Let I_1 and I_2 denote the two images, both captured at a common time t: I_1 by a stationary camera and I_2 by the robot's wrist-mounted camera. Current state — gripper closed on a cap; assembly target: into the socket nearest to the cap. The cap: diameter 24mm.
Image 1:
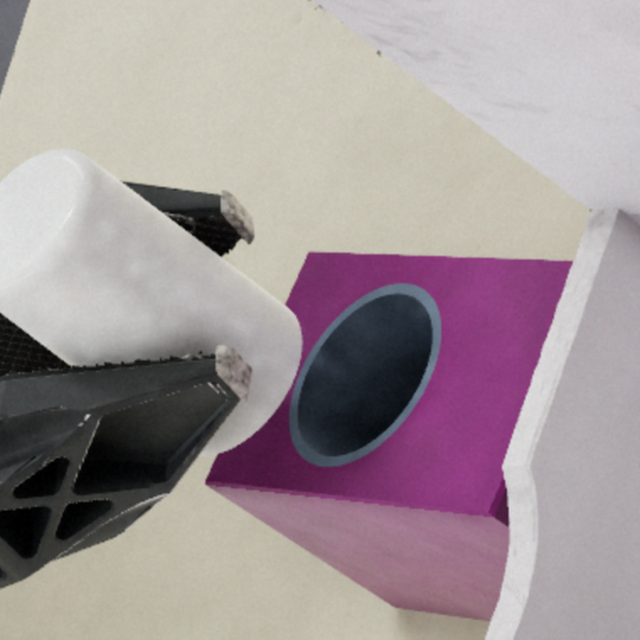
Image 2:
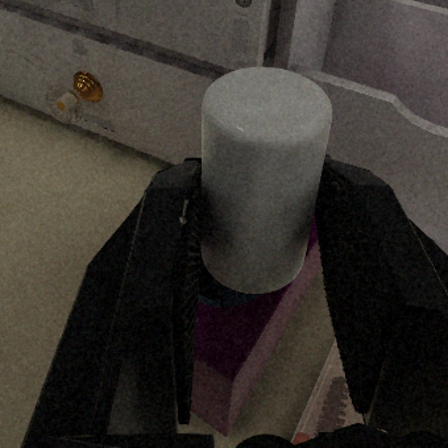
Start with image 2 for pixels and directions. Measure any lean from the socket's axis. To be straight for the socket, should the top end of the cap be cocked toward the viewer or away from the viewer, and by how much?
Toward the viewer, 3.0°
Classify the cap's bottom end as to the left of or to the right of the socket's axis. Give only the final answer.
Right
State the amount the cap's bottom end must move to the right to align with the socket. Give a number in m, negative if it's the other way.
-0.007
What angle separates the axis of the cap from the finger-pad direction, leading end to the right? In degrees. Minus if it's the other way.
0.1
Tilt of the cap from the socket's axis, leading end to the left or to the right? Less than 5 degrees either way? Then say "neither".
neither
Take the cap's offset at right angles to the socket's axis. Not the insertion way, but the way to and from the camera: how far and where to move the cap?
8 mm farther from the camera
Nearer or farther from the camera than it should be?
nearer
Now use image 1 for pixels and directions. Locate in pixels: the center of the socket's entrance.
[364, 374]
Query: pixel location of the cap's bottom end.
[236, 379]
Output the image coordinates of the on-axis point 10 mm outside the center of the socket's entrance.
[314, 340]
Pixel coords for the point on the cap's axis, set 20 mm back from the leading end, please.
[137, 305]
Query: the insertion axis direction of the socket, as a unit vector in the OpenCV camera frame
[0.70, 0.49, 0.52]
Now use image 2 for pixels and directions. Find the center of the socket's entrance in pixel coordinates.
[224, 256]
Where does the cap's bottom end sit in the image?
[253, 248]
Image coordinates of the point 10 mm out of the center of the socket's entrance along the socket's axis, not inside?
[225, 234]
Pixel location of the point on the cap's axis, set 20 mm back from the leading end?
[259, 187]
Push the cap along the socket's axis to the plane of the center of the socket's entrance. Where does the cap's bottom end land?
[248, 285]
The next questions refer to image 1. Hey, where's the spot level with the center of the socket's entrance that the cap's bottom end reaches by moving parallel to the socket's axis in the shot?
[319, 435]
